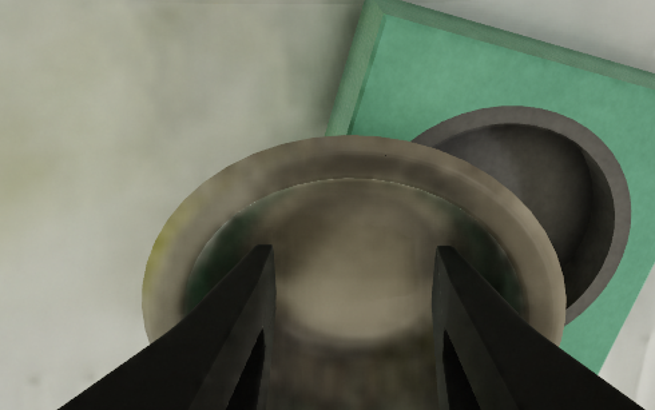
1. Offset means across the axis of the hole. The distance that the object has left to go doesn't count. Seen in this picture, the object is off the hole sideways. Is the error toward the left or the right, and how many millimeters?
Toward the left, 28 mm
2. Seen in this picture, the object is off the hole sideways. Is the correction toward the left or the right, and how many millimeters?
Toward the right, 28 mm
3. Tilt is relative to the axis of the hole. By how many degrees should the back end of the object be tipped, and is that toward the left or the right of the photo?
8°, toward the right.
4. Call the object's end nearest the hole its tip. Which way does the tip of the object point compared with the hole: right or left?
Right
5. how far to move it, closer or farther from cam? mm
farther, 16 mm
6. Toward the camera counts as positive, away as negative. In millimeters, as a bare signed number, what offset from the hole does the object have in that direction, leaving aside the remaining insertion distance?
16
